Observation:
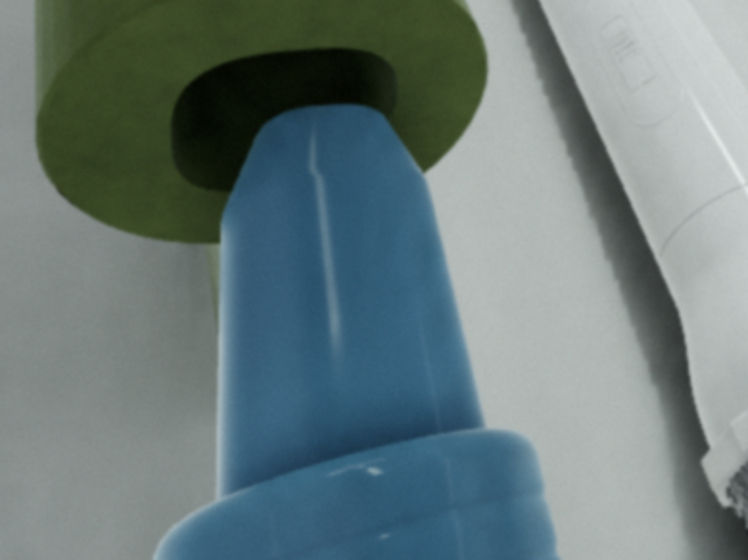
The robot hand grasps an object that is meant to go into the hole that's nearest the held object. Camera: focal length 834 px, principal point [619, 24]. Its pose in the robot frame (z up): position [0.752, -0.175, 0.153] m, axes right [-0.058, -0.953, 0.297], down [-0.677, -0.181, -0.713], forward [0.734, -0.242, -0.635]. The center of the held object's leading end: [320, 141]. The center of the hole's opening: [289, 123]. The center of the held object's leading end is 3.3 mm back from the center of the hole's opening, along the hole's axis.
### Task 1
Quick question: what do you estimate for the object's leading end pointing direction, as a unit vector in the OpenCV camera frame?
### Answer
[-0.28, -0.81, 0.52]
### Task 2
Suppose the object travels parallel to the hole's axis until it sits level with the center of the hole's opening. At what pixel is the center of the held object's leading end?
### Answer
[314, 119]
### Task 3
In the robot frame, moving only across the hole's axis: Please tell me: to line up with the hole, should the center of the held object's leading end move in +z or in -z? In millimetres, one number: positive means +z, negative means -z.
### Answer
-0.2
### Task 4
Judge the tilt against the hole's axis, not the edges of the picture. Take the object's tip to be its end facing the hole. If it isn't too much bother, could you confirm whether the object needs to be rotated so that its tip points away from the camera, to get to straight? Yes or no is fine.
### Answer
Yes
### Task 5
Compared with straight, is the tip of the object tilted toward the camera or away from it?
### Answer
The tip is tilted 8° toward the camera.
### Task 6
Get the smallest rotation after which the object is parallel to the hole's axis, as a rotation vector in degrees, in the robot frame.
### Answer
[-4, 9, 5]
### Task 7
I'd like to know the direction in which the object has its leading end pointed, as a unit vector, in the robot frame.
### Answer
[0.94, 0.29, 0.17]
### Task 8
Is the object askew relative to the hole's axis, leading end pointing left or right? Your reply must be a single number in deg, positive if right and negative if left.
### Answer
+7
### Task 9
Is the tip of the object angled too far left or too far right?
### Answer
Too far right
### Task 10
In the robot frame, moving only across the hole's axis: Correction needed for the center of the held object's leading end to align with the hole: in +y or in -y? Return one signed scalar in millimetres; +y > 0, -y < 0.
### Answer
+2.4
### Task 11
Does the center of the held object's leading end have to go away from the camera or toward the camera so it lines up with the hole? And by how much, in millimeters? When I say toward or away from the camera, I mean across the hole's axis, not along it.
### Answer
toward, 0.3 mm
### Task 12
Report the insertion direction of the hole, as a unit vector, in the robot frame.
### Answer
[0.93, 0.38, 0.00]
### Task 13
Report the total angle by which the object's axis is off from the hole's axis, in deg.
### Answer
11°
